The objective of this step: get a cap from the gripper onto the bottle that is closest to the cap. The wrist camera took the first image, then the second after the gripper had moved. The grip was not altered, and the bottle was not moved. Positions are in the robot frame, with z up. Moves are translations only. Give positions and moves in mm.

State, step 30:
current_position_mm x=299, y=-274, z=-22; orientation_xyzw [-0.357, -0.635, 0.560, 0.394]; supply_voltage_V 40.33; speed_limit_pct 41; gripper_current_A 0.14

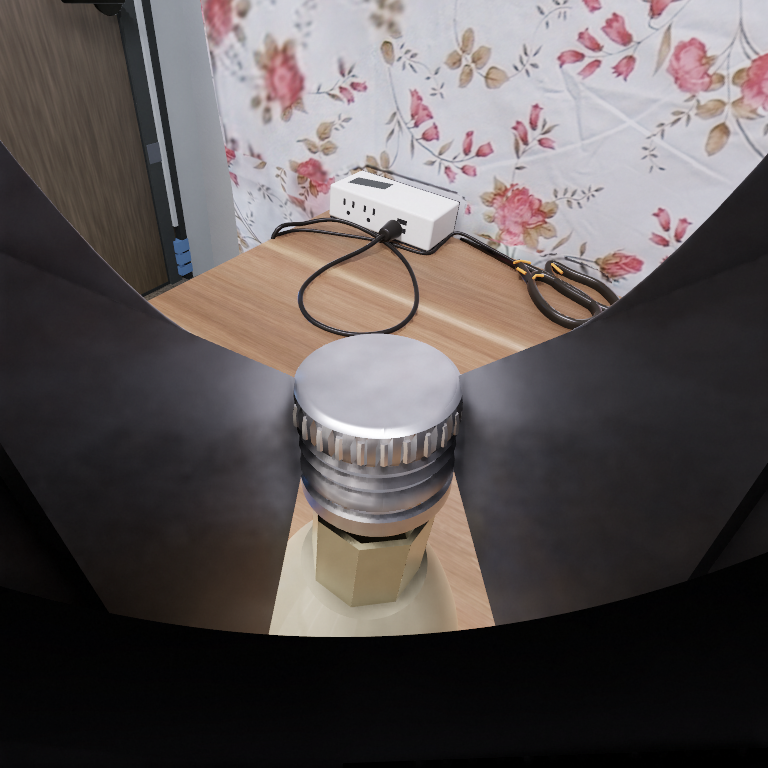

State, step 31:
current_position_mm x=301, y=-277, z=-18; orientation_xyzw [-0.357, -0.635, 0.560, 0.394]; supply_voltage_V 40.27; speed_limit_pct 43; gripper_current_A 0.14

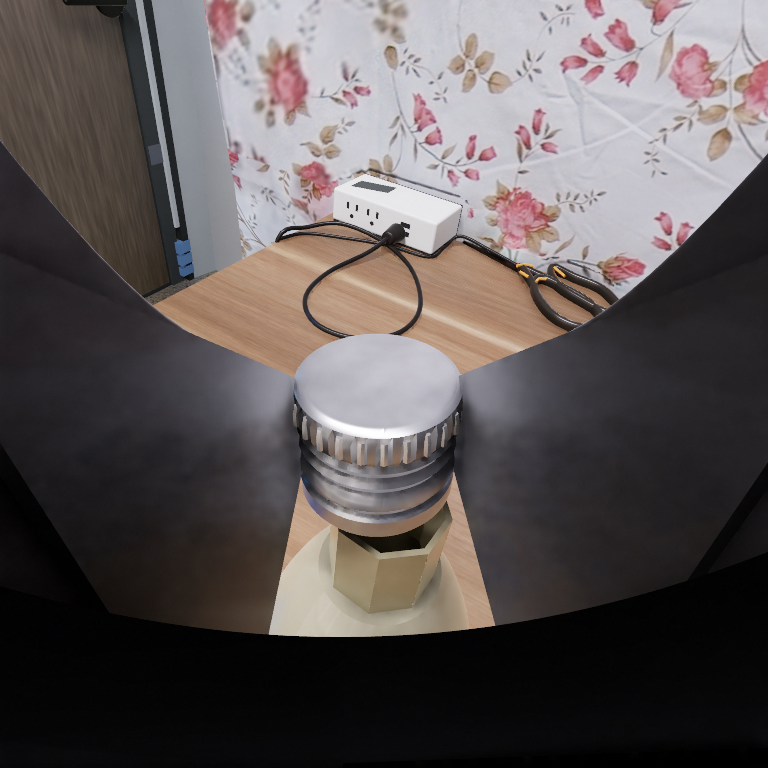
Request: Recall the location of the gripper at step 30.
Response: x=299, y=-274, z=-22
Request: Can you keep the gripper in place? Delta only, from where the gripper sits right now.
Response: x=0, y=0, z=0
